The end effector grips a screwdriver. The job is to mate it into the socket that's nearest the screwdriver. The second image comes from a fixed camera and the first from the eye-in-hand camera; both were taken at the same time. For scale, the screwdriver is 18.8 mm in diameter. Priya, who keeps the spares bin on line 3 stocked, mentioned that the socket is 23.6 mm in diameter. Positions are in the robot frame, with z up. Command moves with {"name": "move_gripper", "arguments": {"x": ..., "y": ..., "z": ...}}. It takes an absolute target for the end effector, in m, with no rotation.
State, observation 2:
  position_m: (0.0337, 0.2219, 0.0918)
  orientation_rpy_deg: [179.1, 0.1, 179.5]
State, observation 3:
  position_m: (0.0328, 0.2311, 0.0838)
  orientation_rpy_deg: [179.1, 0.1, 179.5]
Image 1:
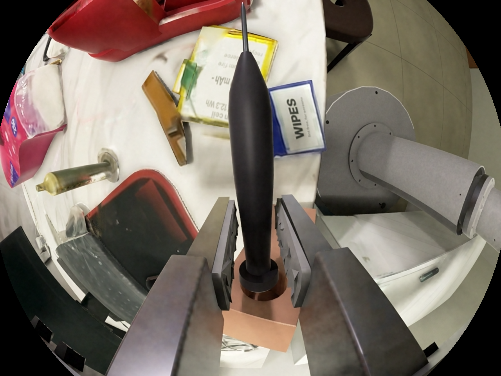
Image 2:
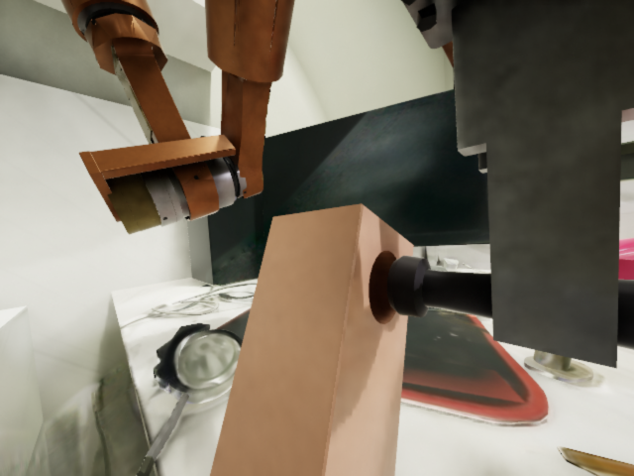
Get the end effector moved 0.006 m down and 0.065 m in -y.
{"name": "move_gripper", "arguments": {"x": 0.0328, "y": 0.1661, "z": 0.0778}}
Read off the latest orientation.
[179.1, 0.1, 179.5]
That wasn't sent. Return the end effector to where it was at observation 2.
{"name": "move_gripper", "arguments": {"x": 0.0337, "y": 0.2219, "z": 0.0918}}
